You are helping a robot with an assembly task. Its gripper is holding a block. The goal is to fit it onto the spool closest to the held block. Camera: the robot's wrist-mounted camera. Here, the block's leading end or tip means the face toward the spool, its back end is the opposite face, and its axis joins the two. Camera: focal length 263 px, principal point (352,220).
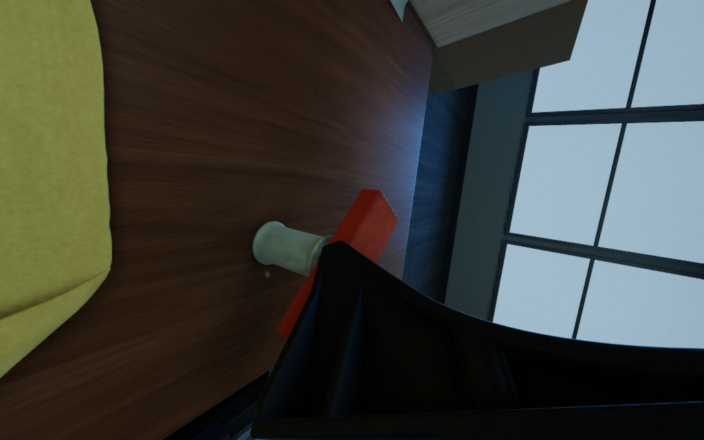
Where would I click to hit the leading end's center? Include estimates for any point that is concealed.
(337,263)
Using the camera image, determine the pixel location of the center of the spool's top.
(328,260)
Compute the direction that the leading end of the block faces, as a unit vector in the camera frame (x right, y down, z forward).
[-0.74, -0.13, 0.67]
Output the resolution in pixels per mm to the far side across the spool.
1.0
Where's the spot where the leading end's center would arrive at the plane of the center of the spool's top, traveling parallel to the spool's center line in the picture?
(327,260)
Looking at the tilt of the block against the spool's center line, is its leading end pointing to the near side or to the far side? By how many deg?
far side, 9.0°
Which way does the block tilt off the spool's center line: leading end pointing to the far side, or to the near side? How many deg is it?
far side, 9.0°
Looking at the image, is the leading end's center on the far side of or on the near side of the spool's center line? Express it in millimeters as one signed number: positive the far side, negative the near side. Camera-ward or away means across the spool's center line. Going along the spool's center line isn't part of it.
-0.5
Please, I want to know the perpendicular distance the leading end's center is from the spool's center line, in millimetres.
0.5 mm
